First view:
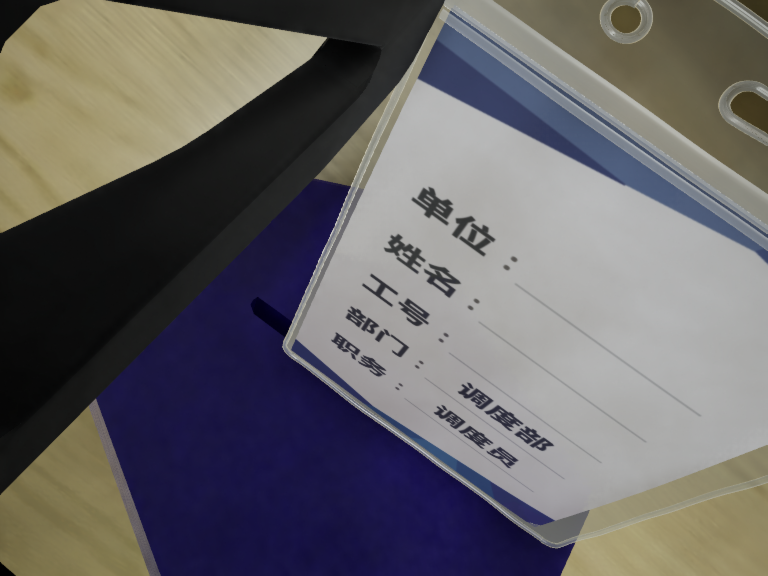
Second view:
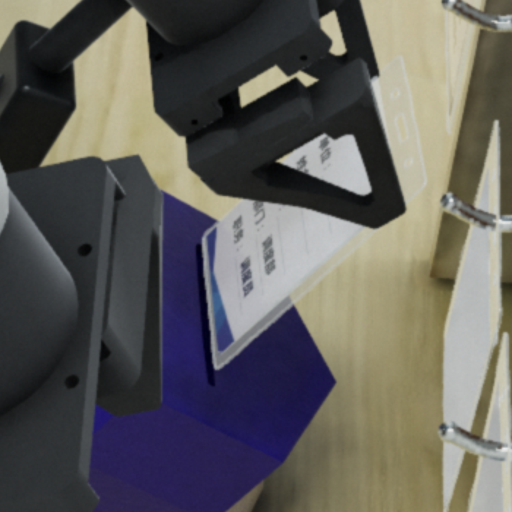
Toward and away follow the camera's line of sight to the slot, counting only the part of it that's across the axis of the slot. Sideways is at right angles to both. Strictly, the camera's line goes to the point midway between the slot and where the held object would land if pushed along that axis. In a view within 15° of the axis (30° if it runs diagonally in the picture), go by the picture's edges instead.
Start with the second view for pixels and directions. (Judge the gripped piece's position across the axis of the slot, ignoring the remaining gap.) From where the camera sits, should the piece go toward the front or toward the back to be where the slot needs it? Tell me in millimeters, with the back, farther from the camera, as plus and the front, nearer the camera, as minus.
+16.8 mm
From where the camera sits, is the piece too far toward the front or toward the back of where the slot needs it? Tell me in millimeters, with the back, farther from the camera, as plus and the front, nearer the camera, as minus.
-16.8 mm
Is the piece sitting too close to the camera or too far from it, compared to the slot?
Too close
